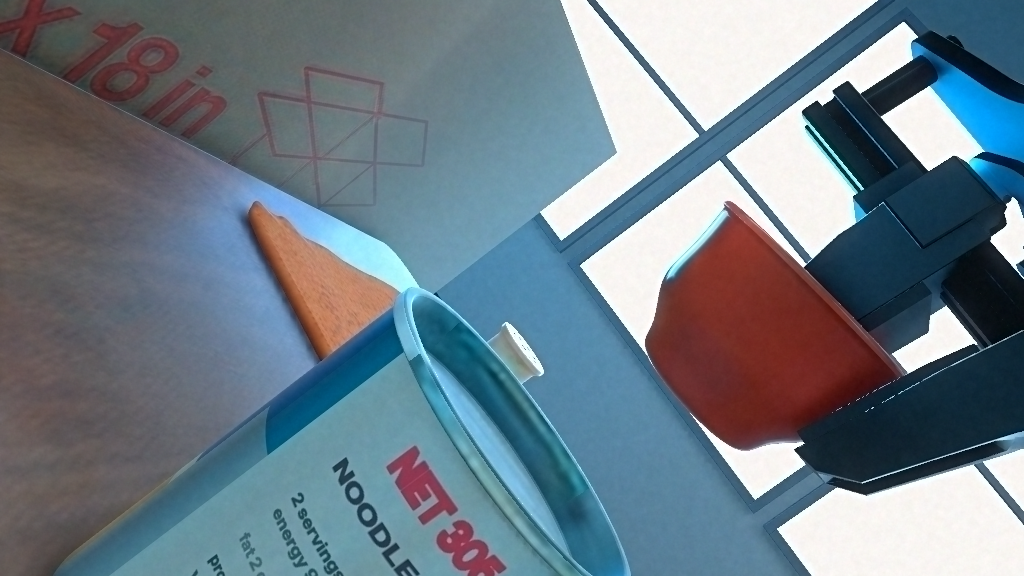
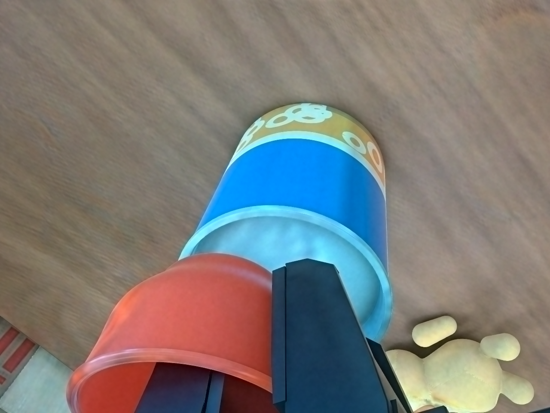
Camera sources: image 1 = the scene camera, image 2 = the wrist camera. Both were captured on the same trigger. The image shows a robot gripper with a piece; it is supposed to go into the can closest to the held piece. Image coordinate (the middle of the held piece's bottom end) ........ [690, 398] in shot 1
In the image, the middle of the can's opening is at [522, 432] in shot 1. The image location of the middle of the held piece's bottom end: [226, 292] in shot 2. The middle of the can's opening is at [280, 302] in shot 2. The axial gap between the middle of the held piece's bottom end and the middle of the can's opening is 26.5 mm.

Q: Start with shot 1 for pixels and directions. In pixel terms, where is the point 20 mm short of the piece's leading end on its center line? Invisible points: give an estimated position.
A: [767, 329]
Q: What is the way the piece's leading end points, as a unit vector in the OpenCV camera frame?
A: [-0.70, 0.69, 0.21]
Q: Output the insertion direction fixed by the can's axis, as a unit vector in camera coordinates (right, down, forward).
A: [-0.79, 0.60, 0.10]
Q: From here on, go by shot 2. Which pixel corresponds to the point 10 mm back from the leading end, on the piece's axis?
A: [217, 328]
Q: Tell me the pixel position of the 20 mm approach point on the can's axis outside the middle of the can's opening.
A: [268, 355]
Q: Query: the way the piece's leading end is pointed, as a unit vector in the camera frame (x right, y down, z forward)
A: [0.13, -0.66, 0.74]
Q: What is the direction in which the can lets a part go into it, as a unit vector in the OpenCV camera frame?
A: [0.16, -0.53, 0.84]
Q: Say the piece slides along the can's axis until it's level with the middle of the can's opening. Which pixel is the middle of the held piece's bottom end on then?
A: [249, 226]
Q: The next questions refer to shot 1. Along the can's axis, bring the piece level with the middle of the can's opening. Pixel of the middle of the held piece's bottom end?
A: [581, 476]
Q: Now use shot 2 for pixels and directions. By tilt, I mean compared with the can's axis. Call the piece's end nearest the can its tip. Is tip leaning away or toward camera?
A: toward
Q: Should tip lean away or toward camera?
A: away
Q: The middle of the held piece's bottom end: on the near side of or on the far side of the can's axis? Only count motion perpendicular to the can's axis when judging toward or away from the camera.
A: near side
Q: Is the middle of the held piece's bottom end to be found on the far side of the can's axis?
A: no
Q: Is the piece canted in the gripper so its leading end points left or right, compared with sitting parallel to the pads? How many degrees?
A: right, 9 deg
